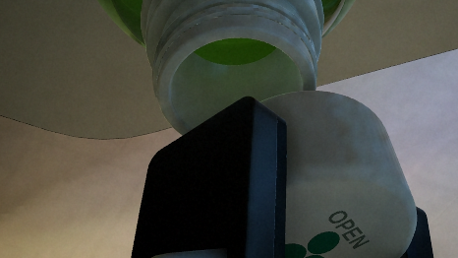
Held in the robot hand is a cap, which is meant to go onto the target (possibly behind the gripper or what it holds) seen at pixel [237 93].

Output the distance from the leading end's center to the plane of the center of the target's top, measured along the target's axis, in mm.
5.7 mm
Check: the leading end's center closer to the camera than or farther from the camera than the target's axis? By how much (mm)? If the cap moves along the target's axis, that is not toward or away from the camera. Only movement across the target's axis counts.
Farther, 10.3 mm
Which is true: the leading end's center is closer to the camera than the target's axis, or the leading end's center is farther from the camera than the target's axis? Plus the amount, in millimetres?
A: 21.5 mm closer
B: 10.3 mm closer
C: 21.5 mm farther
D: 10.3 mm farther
D
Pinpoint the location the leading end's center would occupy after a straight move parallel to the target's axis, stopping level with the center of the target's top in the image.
(294, 136)
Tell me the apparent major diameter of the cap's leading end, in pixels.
188 px
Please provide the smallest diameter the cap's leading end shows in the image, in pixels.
132 px
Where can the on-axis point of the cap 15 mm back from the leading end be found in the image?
(315, 232)
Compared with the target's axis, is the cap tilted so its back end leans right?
Yes
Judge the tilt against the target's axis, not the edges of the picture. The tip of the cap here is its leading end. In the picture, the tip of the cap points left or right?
left
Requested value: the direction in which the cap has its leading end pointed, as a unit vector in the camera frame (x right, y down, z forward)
[-0.21, -0.60, 0.77]
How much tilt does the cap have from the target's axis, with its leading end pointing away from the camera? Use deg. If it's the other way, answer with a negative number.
-1.1
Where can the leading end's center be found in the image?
(297, 159)
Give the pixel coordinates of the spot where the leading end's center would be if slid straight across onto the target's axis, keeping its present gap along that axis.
(239, 117)
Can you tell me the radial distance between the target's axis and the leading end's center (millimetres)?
13.2 mm
